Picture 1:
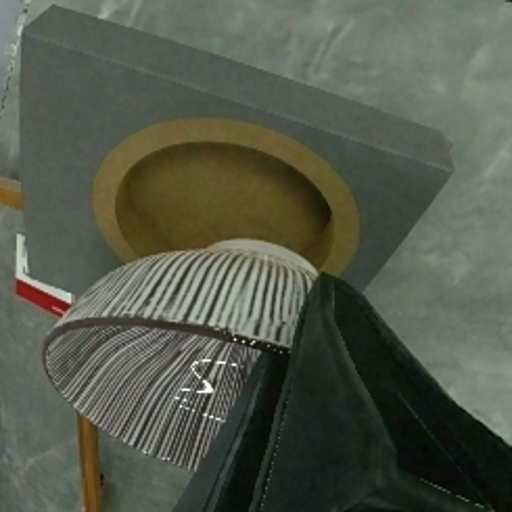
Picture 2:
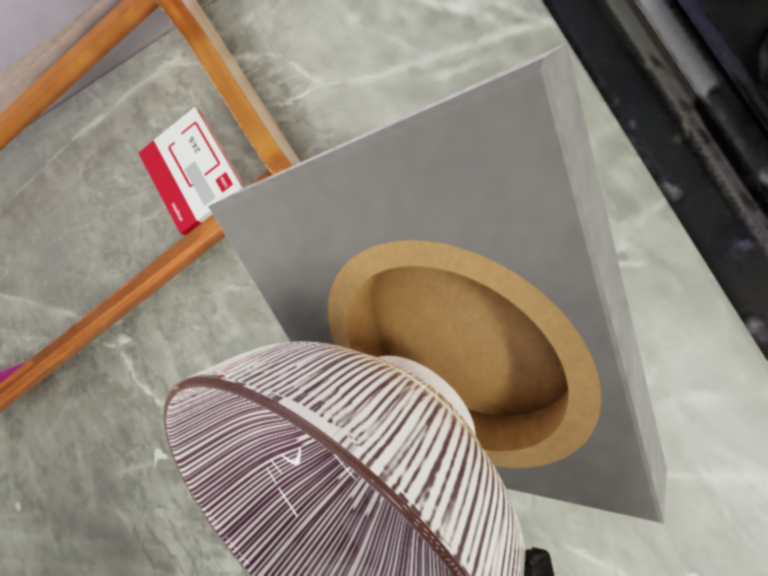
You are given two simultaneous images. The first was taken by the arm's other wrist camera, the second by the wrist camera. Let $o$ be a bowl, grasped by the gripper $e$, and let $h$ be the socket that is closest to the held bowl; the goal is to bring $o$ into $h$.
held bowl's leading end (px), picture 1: [257, 284]
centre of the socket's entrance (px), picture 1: [222, 231]
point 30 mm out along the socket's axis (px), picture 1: [207, 304]
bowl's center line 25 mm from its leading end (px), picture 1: [243, 340]
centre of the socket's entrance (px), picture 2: [443, 367]
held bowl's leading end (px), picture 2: [412, 411]
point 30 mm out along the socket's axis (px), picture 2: [398, 439]
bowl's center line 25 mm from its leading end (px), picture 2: [375, 461]
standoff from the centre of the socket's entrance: 3 mm
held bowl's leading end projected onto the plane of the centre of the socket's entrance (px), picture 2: [416, 405]
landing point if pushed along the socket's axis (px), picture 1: [258, 278]
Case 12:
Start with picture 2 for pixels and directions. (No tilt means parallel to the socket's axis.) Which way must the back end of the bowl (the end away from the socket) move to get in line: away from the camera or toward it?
Away from the camera
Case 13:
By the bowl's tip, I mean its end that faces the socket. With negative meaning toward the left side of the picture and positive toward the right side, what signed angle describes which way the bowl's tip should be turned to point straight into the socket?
-4°
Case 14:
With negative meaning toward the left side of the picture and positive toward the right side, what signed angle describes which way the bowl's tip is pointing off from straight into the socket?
+4°
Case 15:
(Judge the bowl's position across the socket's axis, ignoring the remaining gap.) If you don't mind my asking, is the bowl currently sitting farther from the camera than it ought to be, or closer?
farther
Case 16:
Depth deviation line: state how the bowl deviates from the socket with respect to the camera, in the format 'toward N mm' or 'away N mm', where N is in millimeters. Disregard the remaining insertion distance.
away 27 mm
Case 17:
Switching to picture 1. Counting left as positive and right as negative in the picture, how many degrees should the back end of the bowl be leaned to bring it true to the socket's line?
-6°
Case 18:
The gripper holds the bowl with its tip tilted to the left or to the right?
The tip is tilted to the right.
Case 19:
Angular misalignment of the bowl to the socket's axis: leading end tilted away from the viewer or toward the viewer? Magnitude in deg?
away, 2°
